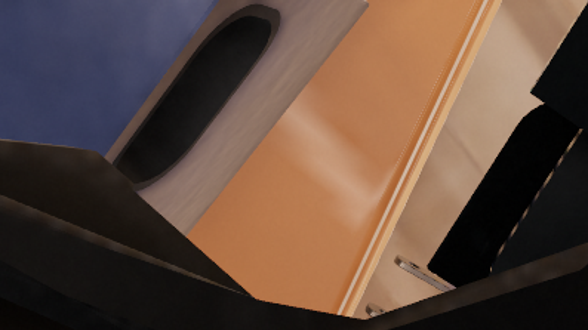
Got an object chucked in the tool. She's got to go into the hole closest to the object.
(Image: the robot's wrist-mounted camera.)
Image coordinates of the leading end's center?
(380, 282)
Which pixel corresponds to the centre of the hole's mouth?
(195, 103)
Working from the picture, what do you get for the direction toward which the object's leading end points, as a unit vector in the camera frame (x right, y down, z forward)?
[-0.85, -0.49, -0.20]
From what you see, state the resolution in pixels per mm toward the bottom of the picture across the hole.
4.8
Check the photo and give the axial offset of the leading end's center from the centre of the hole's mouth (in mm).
53 mm
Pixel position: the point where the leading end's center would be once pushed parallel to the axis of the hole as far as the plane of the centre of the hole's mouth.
(194, 120)
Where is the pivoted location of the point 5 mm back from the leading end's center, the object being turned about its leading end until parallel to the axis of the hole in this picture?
(397, 297)
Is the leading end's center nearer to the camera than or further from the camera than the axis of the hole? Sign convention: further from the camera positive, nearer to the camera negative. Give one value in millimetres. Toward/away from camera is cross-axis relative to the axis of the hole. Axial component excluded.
+7
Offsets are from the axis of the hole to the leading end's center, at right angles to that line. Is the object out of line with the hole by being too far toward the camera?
No
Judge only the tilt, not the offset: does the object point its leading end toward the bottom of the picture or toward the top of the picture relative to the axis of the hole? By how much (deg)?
Down, 12°
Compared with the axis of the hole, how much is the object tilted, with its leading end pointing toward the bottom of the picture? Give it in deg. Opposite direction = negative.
+12
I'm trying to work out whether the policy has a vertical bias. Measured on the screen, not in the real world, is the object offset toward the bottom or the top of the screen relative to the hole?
Bottom
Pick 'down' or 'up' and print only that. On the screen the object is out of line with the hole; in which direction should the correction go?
up
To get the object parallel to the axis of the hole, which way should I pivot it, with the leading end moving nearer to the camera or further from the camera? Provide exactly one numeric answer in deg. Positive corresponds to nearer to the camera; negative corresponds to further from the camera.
-6
